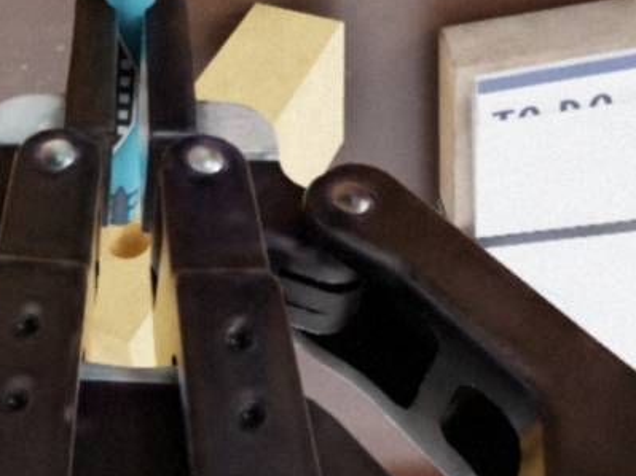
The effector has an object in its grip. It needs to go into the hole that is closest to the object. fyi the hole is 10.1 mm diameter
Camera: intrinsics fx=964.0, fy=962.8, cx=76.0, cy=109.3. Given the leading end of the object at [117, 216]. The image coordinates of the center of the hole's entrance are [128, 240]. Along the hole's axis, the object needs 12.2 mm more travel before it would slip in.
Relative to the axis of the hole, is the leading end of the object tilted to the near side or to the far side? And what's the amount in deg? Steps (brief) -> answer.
If it were straight, the object would be seen about 42° from end-on
It's seen about 40° from end-on
Its rear end leans 42 - 40 = 2° to the near side, so its leading end points to the far side
Answer: 2° to the far side
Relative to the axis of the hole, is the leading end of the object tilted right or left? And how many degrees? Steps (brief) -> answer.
Leading end at [117, 216]
50 mm back along its center line: [129, 25]
If it were straight, that would be at [74, 23]
The difference has a component of 52.6 px right
At about 5.88 px/mm, that's 52.6 / 5.88 = 8.9 mm
Its rear end leans asin(8.9 / 50) = 10° that way, so its leading end points left
Answer: 10° left
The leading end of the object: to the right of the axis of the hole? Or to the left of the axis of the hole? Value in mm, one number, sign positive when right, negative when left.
-1.0
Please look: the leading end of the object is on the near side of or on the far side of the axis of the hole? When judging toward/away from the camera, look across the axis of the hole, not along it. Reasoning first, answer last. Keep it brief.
Leading end at [117, 216], hole at [128, 240]
Gap along the axis ≈ 12.2 mm
Pushed straight in, it lands at [126, 253]
Its miss has a component of 12.4 px to the near side
Scale that way ≈ 3.59 px/mm
Offset = 12.4 / 3.59 = 3.5 mm
Answer: near side
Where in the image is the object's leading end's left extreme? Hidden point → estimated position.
[99, 217]
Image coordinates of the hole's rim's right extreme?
[151, 235]
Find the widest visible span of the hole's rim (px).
46
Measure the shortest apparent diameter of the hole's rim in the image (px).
36
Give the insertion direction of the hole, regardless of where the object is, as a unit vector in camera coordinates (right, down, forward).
[0.18, 0.73, 0.66]
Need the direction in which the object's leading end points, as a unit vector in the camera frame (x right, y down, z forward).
[-0.01, 0.72, 0.69]
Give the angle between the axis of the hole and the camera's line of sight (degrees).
41
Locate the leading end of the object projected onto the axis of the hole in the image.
[120, 202]
